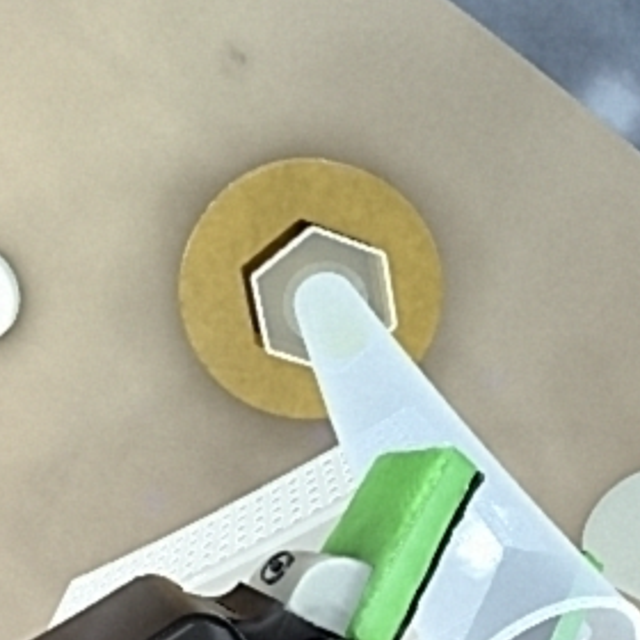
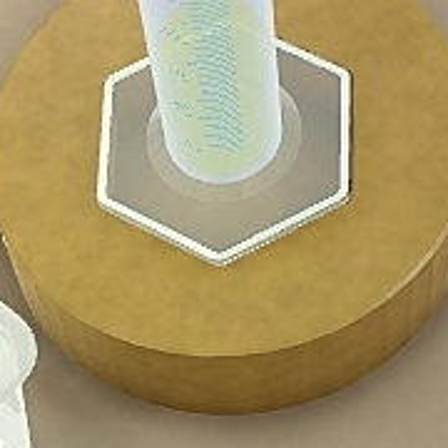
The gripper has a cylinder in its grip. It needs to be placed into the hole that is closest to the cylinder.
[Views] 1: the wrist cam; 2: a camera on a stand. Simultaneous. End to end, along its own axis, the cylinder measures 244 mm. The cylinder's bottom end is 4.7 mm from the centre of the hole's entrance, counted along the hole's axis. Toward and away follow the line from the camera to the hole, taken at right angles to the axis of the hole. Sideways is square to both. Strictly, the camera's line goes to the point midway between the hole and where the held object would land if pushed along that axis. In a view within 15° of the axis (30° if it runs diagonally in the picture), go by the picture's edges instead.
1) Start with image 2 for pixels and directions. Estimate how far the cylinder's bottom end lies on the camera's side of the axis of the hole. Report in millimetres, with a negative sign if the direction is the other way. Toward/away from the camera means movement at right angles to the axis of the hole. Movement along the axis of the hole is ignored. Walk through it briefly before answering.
Image 2: leading end at (224, 142), hole at (226, 135)
Image 1: leading end at (324, 301), hole at (313, 295)
Let g be the gap along the axis, d the offset away from image 2's camera, and s the offset to the right in image 2
s ≈ -0.6 mm
In image 2 it looks -1.9 mm out along the axis: 0.55 g + 0.83 d = -1.9
In image 1 it looks 4.8 mm out along the axis: 0.26 g - 0.57 d - 0.78 s = 4.8
Solving: g = 4.7 mm, d = -5.4 mm
Final answer: 5.4
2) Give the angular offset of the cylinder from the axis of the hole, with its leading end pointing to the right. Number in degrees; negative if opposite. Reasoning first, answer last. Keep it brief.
Leading end at (224, 142)
50 mm back along its center line: (209, 32)
If it were straight, that would be at (211, 30)
The difference has a component of 1.6 px to the left
At about 4.04 px/mm, that's 1.6 / 4.04 = 0.4 mm
Its back end leans asin(0.4 / 50) = 0° that way
Final answer: 0
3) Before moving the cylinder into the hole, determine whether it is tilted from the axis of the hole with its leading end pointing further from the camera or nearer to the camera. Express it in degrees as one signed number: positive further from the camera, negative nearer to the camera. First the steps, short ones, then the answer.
If it were straight, the cylinder would be seen about 33° from end-on
It's seen about 33° from end-on
Its back end leans 33 - 33 = 0°
Final answer: 0
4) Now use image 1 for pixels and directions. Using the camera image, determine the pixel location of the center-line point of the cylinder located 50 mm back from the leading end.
(340, 330)
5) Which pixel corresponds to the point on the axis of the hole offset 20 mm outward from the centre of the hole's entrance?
(318, 305)
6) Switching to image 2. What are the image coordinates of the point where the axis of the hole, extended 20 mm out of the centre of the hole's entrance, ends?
(221, 93)
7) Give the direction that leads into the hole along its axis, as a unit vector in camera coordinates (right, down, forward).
[0.13, 0.37, 0.92]
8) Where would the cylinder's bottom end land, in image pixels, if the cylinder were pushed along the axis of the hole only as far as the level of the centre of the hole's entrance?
(225, 151)
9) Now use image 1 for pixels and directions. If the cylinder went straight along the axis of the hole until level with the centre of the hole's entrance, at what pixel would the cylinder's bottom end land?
(323, 299)
